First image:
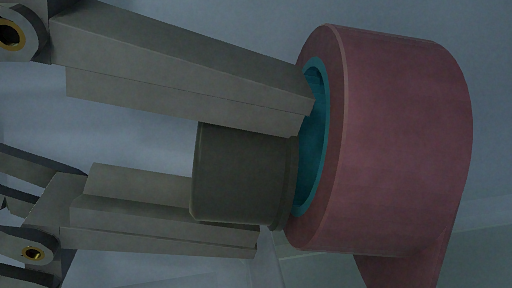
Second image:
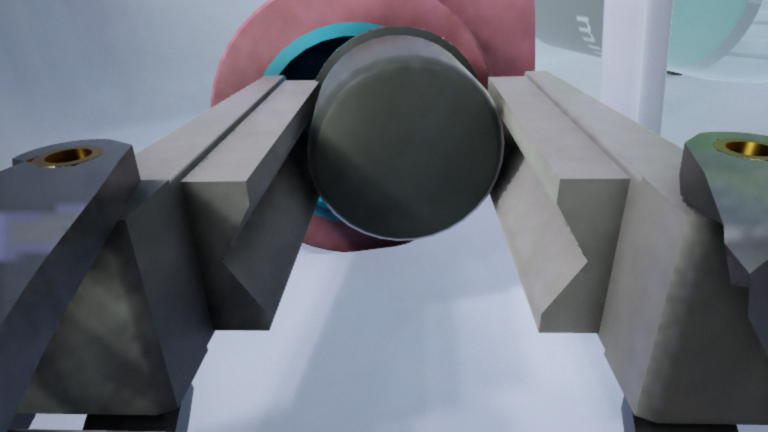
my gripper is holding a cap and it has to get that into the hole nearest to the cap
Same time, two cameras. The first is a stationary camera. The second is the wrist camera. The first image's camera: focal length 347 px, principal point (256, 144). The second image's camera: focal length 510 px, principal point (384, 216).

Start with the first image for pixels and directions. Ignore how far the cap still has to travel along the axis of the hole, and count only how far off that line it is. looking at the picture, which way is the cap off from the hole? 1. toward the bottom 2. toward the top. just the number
1
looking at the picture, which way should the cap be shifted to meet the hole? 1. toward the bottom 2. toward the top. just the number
2
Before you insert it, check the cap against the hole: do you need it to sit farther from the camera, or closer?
Closer
